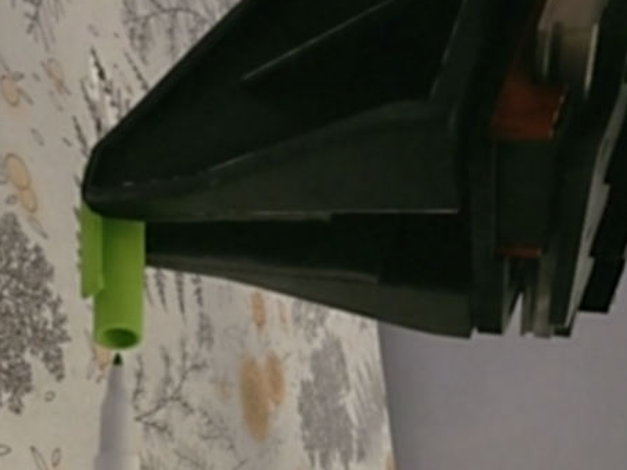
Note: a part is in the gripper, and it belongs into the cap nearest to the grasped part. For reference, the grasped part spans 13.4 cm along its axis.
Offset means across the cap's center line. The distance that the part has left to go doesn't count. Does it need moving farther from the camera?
Yes.
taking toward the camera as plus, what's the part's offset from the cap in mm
+2 mm
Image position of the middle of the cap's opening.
[118, 337]
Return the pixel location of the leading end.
[117, 352]
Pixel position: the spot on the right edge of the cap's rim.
[137, 338]
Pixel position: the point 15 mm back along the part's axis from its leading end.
[116, 419]
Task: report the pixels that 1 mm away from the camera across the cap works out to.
2.3
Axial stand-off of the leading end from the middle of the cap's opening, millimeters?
4 mm
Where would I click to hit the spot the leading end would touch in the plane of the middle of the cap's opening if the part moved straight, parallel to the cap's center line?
[118, 333]
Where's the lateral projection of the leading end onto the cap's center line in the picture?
[117, 356]
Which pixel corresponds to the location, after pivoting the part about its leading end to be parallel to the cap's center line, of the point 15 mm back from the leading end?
[117, 418]
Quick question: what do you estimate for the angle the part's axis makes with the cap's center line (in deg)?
3
